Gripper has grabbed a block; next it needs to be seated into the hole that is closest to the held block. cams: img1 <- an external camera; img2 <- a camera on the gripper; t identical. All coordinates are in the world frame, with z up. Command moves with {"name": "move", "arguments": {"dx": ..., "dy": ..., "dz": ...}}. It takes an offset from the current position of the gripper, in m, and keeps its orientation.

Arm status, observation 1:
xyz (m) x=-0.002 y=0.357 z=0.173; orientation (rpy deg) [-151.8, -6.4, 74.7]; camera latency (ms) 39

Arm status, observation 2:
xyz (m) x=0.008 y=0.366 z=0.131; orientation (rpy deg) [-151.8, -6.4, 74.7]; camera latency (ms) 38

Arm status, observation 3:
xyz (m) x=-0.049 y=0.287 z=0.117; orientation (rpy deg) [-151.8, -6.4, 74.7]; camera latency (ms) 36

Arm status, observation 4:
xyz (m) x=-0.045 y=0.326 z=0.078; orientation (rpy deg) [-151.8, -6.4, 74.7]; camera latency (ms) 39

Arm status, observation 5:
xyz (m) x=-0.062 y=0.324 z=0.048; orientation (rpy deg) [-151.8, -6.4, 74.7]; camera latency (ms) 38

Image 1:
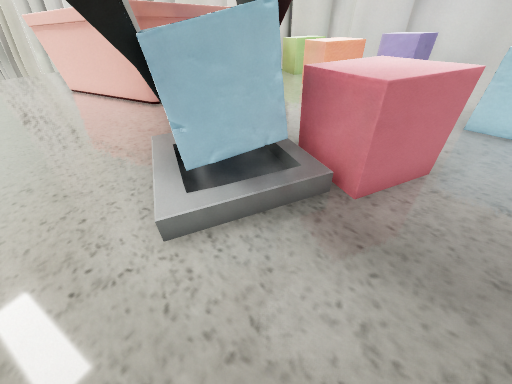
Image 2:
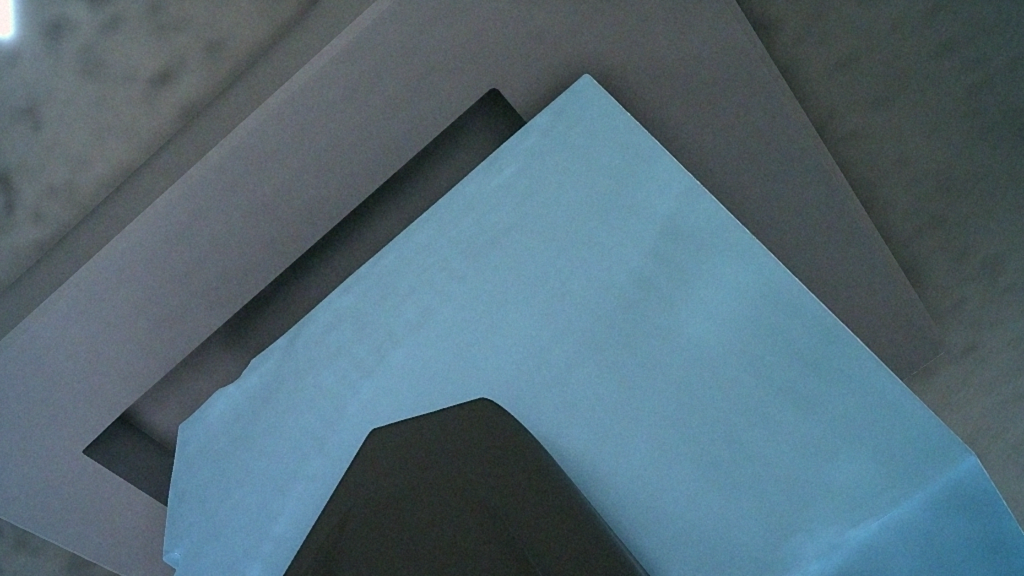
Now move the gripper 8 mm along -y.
{"name": "move", "arguments": {"dx": 0.000, "dy": -0.008, "dz": 0.000}}
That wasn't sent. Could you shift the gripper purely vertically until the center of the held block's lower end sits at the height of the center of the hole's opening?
{"name": "move", "arguments": {"dx": 0.000, "dy": 0.000, "dz": -0.007}}
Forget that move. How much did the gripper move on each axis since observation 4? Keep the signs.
x=-0.017 y=-0.002 z=-0.030
